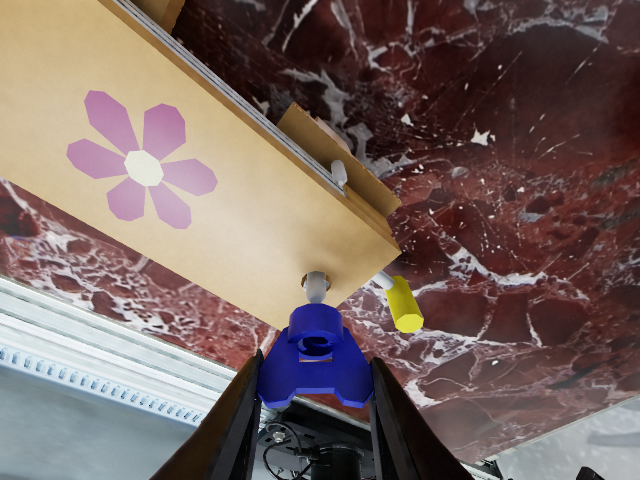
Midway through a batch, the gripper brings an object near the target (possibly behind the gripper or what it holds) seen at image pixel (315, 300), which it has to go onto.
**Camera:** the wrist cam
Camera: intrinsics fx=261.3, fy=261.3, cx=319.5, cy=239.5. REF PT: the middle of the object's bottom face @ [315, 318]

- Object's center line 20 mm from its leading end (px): [315, 367]
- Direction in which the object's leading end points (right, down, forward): [-0.01, -0.63, 0.78]
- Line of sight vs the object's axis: 56°
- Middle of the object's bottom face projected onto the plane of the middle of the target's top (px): [316, 303]
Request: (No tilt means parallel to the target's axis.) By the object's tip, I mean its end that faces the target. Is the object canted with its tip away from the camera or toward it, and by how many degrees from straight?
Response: Tip toward the camera, 9°
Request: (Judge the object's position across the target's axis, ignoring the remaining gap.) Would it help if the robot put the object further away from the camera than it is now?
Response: No
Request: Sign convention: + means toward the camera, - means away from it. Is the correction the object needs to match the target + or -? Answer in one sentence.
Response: The correction is +.
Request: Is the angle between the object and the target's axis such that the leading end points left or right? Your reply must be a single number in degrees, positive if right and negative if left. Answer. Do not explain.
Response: 0
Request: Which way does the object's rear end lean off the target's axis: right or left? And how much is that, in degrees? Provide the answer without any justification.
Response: 0°
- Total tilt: 9°
